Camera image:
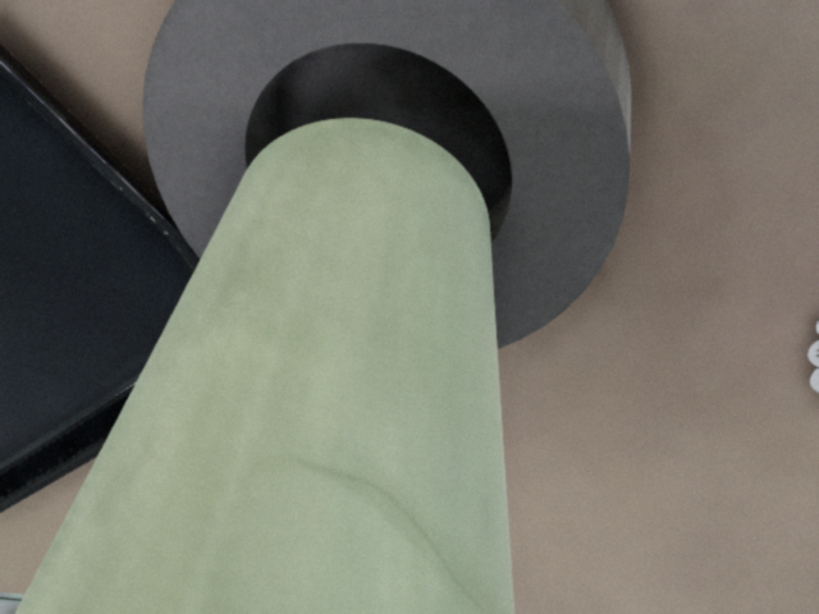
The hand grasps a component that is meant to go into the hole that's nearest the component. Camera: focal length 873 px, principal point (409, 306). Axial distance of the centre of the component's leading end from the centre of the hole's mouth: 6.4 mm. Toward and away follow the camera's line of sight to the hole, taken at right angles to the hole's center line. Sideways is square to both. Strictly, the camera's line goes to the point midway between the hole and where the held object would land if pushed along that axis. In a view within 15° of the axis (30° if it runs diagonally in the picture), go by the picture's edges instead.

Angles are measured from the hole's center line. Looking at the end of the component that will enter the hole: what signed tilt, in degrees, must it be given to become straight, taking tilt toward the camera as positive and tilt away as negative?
-3.5°
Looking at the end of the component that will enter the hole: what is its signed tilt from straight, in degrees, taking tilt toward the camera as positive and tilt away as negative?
3.5°
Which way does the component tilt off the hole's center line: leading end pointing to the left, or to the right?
Left
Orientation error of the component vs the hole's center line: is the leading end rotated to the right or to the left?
Left
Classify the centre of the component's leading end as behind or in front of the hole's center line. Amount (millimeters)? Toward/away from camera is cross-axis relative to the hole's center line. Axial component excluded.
Behind, 10 mm
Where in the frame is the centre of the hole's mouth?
(375, 176)
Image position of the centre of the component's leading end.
(364, 220)
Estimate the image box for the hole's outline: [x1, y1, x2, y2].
[245, 44, 510, 286]
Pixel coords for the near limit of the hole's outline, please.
(430, 60)
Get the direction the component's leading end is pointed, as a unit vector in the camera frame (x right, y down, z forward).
[0.09, -0.70, 0.71]
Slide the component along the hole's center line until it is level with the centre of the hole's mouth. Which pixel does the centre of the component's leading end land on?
(370, 208)
